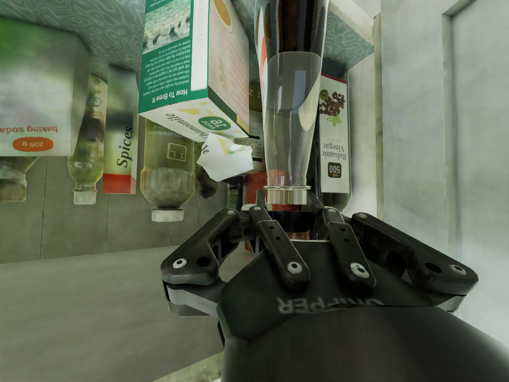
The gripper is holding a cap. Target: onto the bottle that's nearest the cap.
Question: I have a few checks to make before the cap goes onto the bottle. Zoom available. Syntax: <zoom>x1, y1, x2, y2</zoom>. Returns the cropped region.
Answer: <zoom>220, 150, 320, 250</zoom>
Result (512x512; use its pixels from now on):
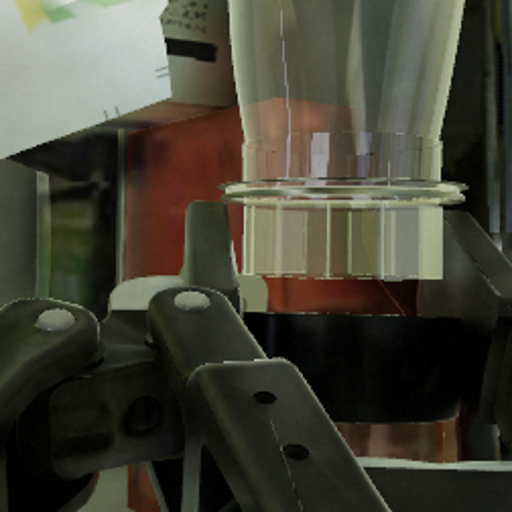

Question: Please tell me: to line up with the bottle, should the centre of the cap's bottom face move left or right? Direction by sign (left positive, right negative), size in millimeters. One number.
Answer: -0.4

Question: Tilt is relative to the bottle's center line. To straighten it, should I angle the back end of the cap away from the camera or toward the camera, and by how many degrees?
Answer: Away from the camera, 4 degrees

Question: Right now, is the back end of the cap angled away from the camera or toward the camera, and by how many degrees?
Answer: Toward the camera, 4 degrees
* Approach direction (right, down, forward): [0.02, -1.00, 0.04]
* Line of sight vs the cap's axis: 89 degrees
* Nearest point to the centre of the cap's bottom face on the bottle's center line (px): [338, 311]
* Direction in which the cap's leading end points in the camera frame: [0.03, -0.99, 0.12]
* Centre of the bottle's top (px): [339, 276]
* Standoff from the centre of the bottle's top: 6.3 mm
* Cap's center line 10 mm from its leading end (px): [335, 375]
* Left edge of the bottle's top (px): [241, 273]
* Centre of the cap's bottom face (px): [336, 314]
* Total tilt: 5 degrees
